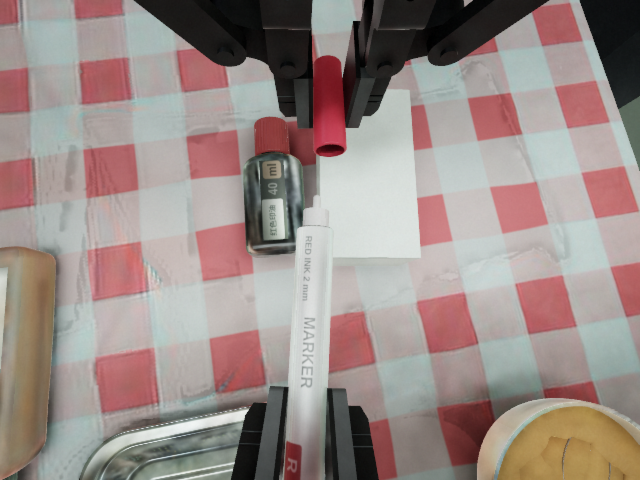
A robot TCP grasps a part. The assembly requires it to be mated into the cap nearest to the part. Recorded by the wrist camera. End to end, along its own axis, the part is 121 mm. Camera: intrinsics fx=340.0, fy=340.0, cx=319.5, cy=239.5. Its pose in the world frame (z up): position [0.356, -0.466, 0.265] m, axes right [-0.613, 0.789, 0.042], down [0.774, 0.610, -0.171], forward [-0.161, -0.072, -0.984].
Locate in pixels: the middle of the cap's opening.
(330, 150)

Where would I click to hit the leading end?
(317, 194)

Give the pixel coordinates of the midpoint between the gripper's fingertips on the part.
(306, 421)

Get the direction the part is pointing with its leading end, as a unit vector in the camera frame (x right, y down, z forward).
[0.05, -0.98, 0.19]

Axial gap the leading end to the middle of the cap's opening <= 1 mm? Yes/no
no

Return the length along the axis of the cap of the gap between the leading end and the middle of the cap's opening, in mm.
19

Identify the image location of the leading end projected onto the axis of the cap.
(331, 194)

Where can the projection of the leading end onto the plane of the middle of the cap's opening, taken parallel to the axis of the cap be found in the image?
(315, 150)

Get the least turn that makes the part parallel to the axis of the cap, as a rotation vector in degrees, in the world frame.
[-1, 1, 4]

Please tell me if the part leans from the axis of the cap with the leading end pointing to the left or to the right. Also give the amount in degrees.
4° right

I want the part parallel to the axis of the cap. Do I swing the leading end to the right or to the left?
left

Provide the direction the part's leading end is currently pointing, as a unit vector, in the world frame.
[-0.82, -0.58, -0.02]

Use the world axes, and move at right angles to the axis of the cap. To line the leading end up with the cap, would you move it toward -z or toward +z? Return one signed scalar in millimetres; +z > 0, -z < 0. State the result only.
0

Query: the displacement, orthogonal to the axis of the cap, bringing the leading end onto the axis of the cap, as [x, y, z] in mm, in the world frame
[-3.8, 4.7, 0.0]

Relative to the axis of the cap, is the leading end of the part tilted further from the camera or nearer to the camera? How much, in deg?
1° further

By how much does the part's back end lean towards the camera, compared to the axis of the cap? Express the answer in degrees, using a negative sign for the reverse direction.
1
